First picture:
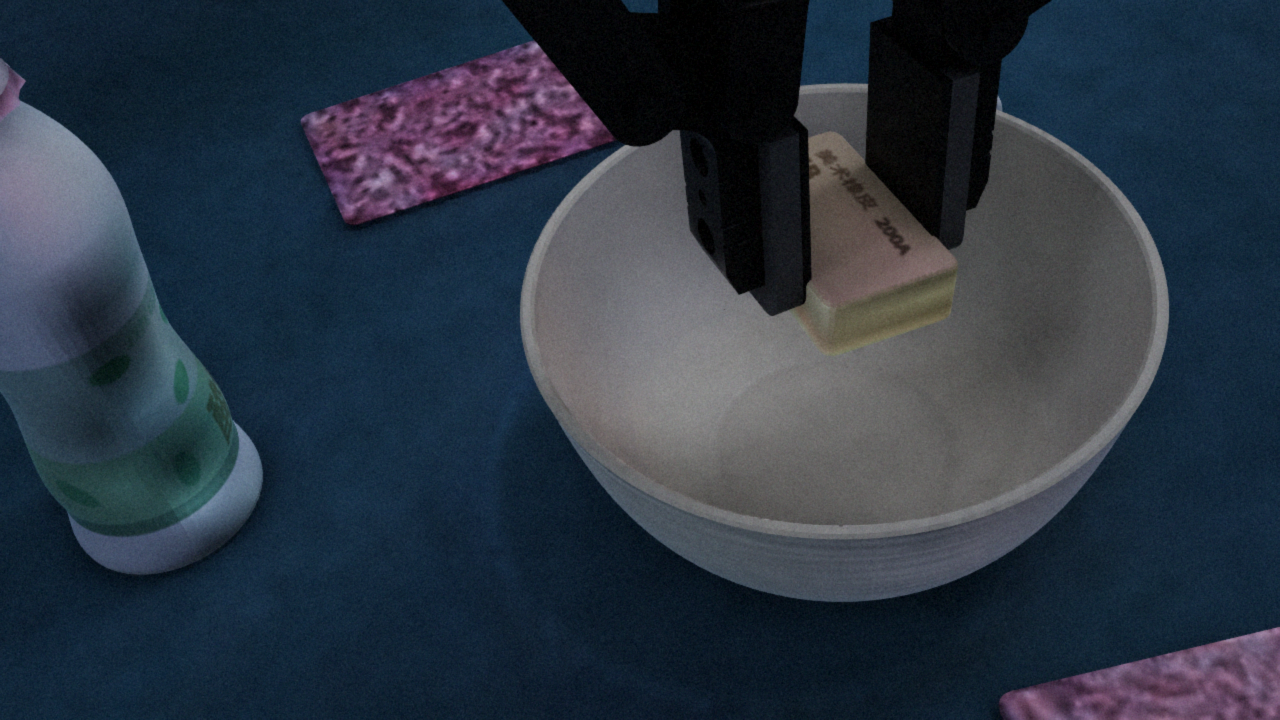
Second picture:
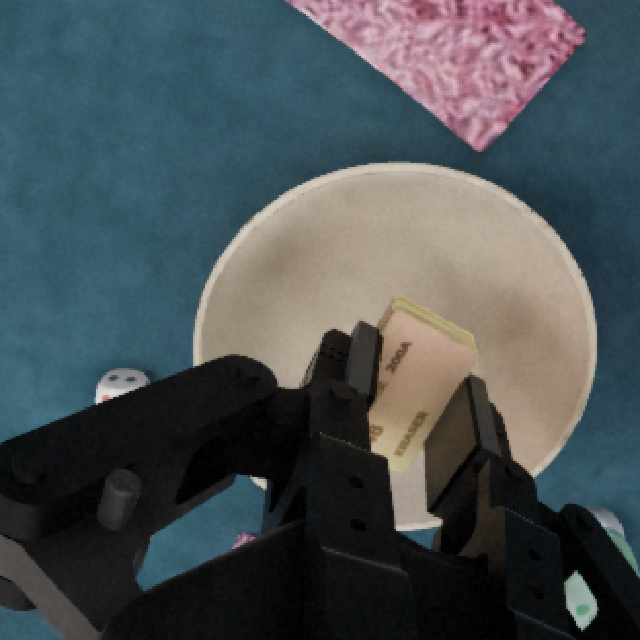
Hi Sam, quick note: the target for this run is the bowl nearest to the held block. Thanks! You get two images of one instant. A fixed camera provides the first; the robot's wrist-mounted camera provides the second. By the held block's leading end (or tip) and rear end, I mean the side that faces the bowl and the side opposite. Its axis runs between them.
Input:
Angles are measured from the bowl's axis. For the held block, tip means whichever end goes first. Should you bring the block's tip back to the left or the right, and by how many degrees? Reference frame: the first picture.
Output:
The right, 3°

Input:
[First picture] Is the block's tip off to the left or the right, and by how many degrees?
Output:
The left, 3°
